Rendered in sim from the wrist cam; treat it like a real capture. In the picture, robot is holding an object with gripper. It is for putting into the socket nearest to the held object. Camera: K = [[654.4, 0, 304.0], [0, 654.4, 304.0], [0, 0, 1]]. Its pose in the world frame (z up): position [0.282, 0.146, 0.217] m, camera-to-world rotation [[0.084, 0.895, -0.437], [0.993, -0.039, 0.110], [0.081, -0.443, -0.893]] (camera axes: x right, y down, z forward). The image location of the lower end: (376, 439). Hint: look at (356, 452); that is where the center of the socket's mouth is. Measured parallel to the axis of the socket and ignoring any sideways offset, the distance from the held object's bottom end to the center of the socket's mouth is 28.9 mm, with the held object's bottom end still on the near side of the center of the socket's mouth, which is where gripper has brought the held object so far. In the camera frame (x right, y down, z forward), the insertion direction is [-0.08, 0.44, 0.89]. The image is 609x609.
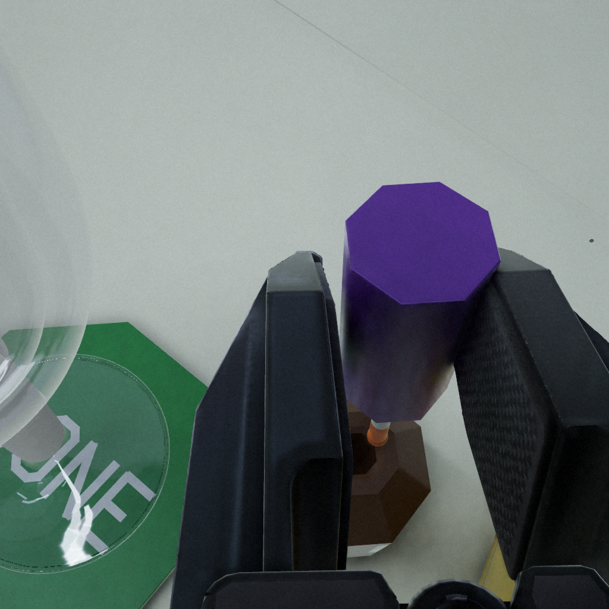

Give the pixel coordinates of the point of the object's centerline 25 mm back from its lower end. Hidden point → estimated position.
(386, 396)
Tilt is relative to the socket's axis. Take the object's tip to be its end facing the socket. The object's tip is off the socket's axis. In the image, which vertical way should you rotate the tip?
Up
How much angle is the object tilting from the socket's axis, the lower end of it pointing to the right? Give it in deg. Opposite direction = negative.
6
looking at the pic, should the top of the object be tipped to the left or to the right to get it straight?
right
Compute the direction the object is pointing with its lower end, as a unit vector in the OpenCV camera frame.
[0.02, 0.50, 0.87]
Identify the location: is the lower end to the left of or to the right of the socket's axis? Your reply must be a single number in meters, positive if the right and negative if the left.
0.0001
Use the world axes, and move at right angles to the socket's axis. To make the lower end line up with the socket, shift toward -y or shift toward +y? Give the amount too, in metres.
0.0003 m +y
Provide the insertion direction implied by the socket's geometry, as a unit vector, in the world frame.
[0.00, 0.00, -1.00]
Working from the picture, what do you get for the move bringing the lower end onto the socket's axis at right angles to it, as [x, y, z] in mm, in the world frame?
[-4.0, 0.3, 0.0]
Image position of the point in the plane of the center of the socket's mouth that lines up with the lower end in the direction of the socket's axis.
(356, 467)
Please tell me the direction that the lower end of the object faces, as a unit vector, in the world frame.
[0.07, 0.10, -0.99]
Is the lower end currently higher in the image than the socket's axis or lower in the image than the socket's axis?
lower
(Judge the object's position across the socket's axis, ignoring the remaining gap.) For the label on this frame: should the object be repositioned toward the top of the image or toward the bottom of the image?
Top
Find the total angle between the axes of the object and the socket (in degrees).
7
